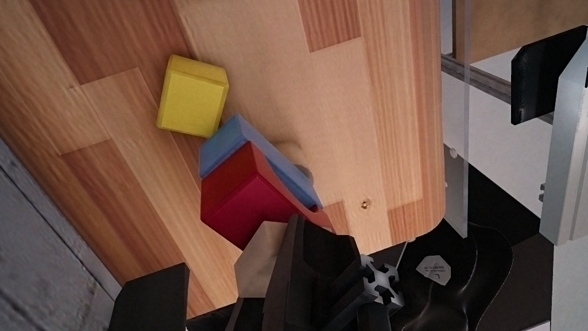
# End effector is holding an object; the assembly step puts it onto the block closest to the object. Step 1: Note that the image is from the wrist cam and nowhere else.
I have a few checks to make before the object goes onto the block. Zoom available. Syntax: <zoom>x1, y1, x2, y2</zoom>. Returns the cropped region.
<zoom>200, 90, 430, 320</zoom>
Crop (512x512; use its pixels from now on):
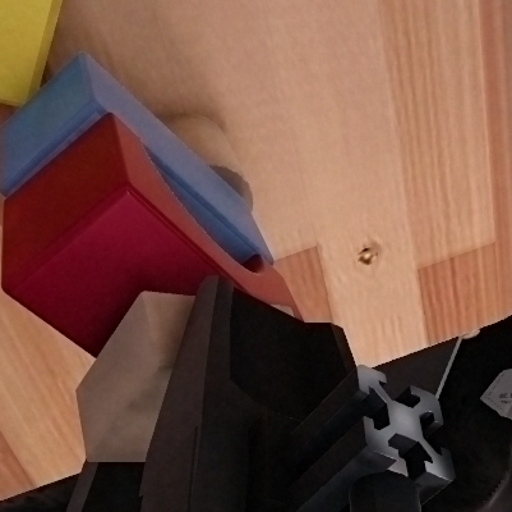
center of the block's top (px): [176, 331]
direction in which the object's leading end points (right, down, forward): [-0.26, -0.70, 0.67]
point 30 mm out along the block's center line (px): [213, 463]
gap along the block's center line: 6 mm
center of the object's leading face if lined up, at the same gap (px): [183, 354]
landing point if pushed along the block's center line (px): [176, 325]
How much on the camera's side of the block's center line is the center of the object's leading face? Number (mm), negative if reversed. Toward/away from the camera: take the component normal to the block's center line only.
2
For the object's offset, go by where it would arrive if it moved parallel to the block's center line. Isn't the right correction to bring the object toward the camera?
No
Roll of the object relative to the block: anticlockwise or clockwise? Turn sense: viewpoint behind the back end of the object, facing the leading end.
anticlockwise
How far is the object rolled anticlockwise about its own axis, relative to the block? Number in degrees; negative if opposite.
27.2
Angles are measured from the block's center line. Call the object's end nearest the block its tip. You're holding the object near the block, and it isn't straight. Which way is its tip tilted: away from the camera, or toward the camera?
toward
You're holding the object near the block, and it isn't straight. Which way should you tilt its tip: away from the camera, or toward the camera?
away
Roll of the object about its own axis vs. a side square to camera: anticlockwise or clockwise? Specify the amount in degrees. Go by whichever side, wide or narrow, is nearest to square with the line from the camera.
35.0 degrees clockwise
